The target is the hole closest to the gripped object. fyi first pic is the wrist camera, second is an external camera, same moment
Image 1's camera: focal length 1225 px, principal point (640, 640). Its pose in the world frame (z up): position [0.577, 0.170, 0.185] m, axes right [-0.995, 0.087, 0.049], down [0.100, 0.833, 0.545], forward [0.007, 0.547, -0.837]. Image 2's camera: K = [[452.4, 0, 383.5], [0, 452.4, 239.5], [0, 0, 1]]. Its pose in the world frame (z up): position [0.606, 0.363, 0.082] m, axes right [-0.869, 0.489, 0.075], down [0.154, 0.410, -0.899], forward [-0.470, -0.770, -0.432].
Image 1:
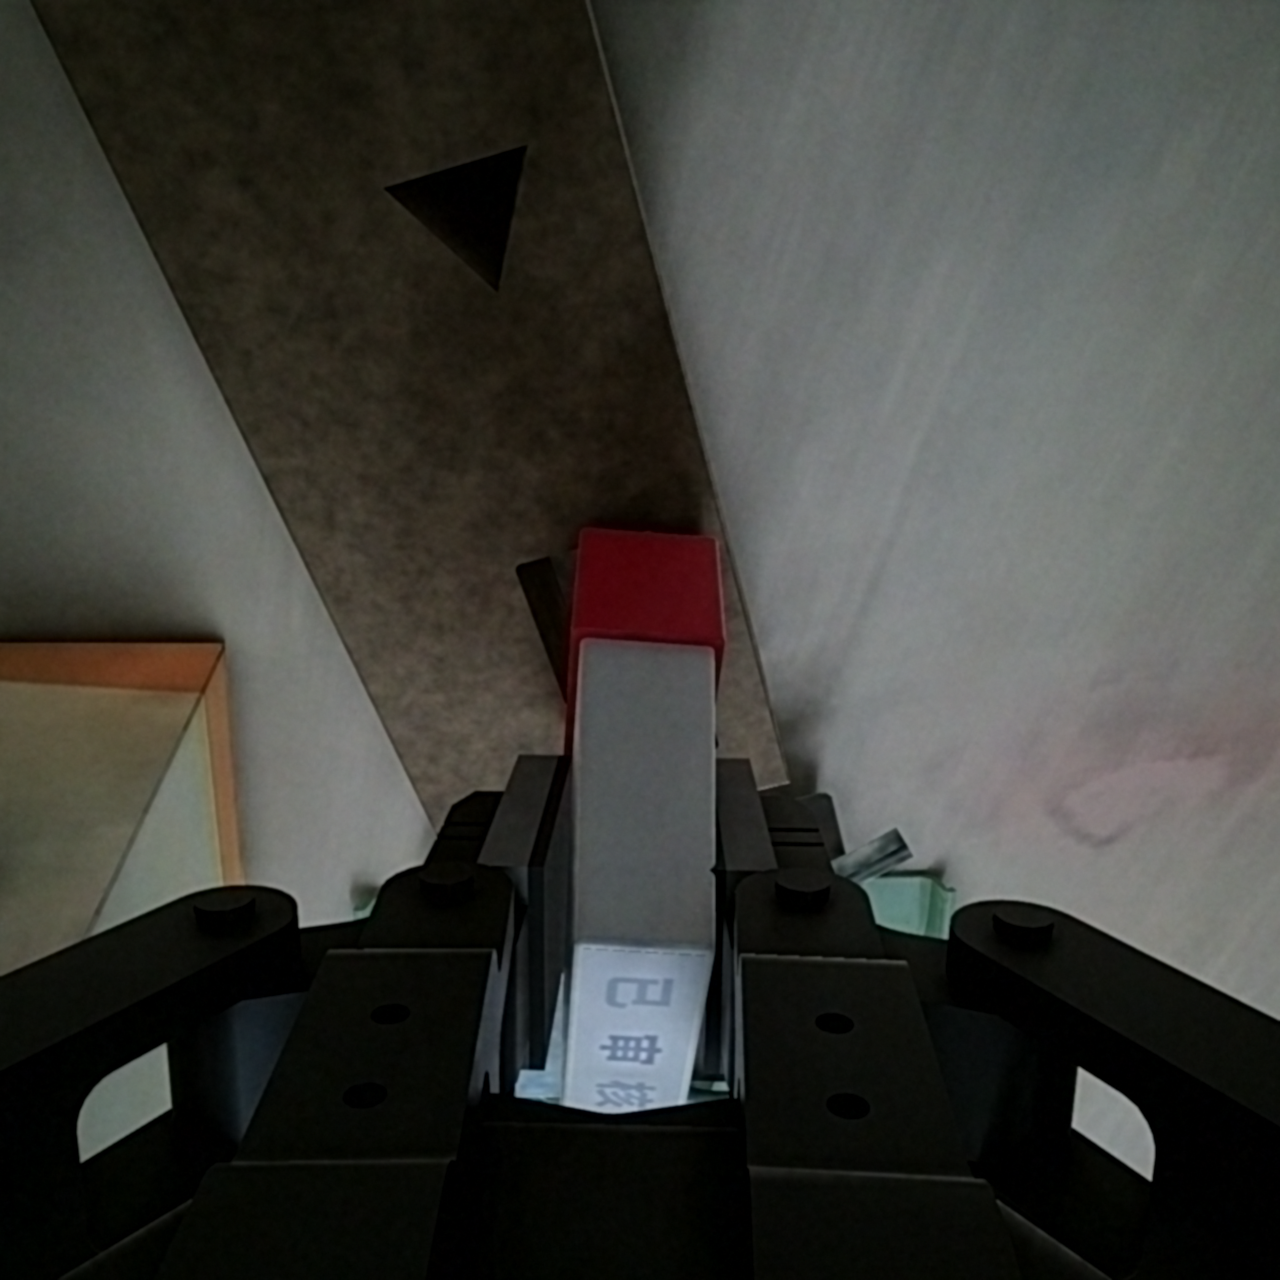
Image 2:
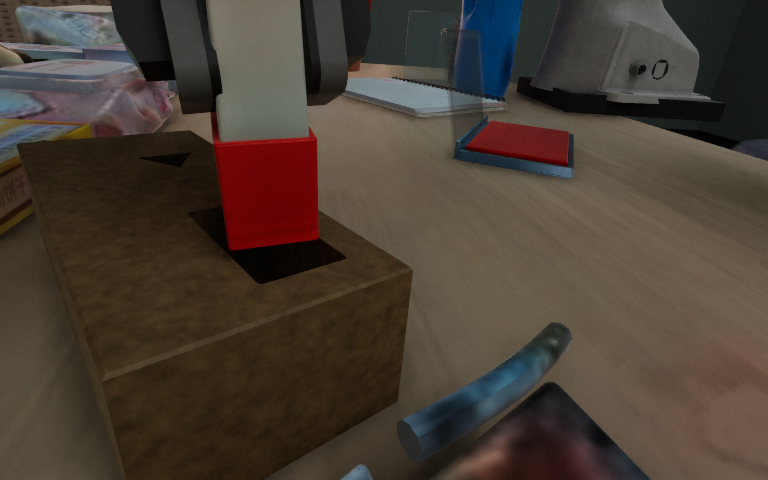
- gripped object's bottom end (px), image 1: (637, 643)
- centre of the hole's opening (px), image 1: (622, 662)
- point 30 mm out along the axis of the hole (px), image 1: (631, 796)
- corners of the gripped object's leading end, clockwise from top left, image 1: (580, 526), (718, 536), (687, 746), (567, 738)
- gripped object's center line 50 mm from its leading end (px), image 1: (633, 930)
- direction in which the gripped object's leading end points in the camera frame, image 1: [0.01, -0.62, 0.79]
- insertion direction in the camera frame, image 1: [-0.05, -0.54, 0.84]
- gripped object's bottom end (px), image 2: (264, 204)
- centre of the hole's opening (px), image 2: (261, 233)
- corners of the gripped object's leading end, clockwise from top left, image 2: (220, 175), (290, 170), (319, 240), (228, 251)
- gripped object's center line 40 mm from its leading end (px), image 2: (247, 15)
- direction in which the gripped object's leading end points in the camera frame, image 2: [-0.06, 0.85, 0.52]
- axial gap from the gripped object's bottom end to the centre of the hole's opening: 4.6 mm
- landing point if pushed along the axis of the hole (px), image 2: (265, 222)
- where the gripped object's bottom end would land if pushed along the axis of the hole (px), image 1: (636, 626)
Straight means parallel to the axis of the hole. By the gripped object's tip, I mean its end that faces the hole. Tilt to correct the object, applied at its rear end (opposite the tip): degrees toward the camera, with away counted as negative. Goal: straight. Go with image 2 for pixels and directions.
-5°
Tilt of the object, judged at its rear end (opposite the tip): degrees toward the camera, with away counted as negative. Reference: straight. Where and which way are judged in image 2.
5°
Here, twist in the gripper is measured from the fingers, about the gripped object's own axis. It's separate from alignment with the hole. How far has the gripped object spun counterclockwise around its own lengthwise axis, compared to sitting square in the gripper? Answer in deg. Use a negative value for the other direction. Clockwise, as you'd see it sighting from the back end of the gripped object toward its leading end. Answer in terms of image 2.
-4
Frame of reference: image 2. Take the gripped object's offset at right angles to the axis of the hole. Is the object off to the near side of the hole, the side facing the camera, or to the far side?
far
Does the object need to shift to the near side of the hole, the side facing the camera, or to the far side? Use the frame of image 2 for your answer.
near
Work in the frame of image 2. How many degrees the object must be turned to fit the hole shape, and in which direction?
20° counterclockwise
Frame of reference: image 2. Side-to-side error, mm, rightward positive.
1.0 mm
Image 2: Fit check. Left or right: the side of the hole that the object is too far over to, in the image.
Right
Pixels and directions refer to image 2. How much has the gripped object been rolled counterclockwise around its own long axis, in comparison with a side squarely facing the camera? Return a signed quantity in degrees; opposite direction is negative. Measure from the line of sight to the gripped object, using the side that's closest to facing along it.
4
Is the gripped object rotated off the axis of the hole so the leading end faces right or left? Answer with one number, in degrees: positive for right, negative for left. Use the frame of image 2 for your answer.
2
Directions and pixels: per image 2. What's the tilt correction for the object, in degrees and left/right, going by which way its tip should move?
2° left
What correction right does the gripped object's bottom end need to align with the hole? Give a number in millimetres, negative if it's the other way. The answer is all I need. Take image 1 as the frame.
-2.4
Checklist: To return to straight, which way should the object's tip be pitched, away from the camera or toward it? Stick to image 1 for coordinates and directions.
The tip should be pitched 5° away from the camera.
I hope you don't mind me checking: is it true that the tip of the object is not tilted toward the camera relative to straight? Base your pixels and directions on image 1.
No
